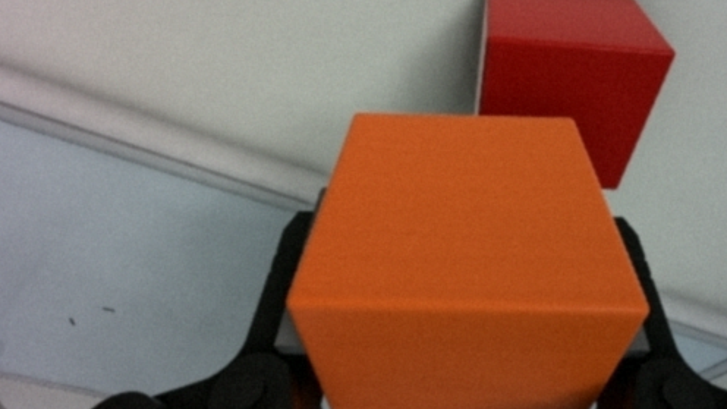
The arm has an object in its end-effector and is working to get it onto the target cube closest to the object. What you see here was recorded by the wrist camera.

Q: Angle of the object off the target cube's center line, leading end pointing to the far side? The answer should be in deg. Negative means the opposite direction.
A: 1
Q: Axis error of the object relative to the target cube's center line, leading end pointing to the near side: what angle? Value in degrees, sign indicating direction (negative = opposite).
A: -1
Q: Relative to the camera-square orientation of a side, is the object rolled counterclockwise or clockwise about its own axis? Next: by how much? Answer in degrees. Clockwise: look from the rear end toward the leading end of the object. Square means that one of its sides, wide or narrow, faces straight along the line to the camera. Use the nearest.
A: clockwise, 2°
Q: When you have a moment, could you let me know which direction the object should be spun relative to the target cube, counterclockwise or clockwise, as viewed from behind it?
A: Clockwise
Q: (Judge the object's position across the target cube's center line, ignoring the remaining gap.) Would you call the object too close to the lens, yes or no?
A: No
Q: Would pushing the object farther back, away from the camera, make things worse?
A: Yes
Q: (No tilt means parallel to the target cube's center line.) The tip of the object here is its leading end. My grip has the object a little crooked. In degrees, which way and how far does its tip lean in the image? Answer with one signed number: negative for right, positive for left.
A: 4°
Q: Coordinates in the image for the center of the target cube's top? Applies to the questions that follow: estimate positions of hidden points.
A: [560, 124]
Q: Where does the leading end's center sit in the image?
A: [460, 194]
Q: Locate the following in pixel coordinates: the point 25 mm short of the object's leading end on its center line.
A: [460, 271]
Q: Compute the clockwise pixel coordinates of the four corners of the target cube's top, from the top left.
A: [486, 37], [678, 52], [617, 191], [471, 179]
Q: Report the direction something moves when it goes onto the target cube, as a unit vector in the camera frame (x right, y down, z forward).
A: [0.07, -0.67, 0.74]
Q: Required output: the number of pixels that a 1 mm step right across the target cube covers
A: 3.4
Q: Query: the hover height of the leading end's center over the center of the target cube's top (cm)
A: 2.7 cm
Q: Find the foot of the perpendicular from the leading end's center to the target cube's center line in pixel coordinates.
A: [574, 183]
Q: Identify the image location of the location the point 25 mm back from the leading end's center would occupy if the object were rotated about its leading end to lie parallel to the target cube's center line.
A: [453, 272]
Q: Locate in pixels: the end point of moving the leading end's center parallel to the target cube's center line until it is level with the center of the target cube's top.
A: [464, 136]
